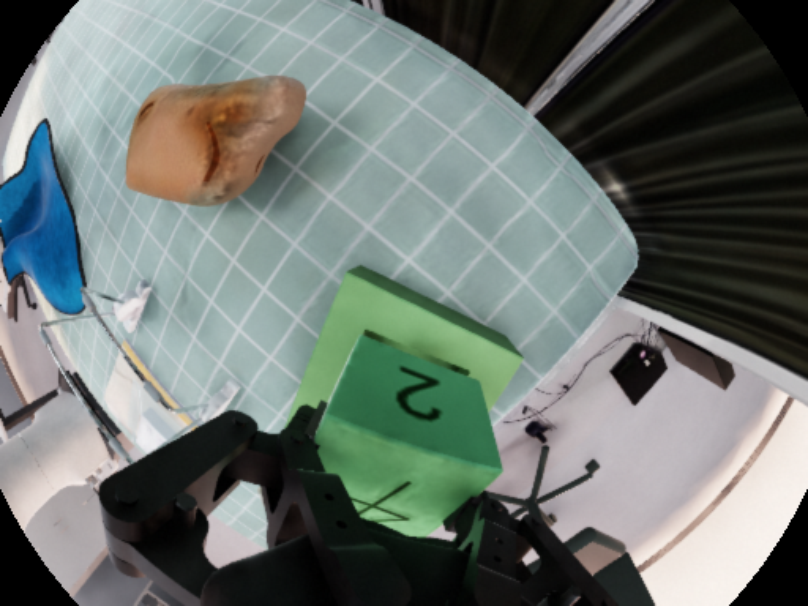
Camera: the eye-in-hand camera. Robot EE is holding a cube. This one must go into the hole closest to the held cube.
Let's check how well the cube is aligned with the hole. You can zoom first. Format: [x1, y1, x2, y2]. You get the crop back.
[250, 190, 600, 540]
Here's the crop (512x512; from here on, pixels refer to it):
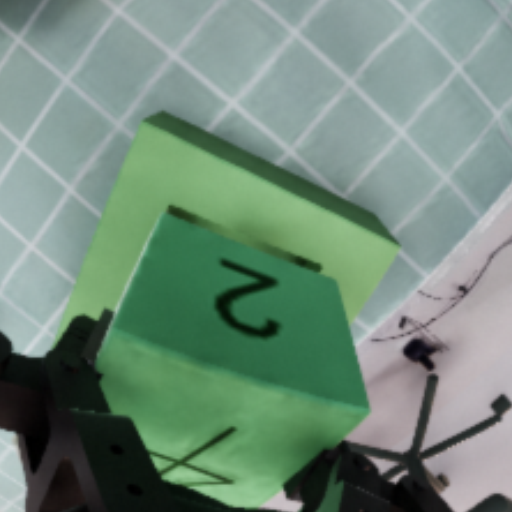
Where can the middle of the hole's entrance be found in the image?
(210, 304)
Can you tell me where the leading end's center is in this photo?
(209, 317)
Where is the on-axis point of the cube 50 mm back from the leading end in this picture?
(195, 418)
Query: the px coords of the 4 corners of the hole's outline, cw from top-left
(173, 196), (323, 266), (242, 389), (110, 332)
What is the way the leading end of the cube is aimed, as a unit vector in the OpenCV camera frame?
[0.06, -0.33, 0.94]
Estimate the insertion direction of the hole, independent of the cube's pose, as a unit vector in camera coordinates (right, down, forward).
[0.05, -0.21, 0.98]
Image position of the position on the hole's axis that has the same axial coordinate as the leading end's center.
(204, 344)
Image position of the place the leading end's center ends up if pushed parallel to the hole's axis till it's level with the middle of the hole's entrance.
(215, 278)
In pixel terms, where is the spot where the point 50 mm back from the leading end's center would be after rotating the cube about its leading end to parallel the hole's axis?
(195, 405)
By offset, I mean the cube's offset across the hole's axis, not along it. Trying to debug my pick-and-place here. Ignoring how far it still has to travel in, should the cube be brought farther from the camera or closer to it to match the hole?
Farther
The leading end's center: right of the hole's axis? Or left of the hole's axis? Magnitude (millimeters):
right, 0.4 mm
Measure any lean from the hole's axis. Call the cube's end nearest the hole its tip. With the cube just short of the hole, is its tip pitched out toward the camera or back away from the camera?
Out toward the camera
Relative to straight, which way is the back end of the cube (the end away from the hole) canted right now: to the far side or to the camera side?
Far side
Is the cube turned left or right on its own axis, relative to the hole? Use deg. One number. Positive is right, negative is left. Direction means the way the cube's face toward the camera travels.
+0.9
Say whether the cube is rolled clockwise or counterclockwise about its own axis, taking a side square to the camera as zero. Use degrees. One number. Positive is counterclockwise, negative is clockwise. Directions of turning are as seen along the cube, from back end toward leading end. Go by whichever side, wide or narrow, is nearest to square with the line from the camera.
-19.0
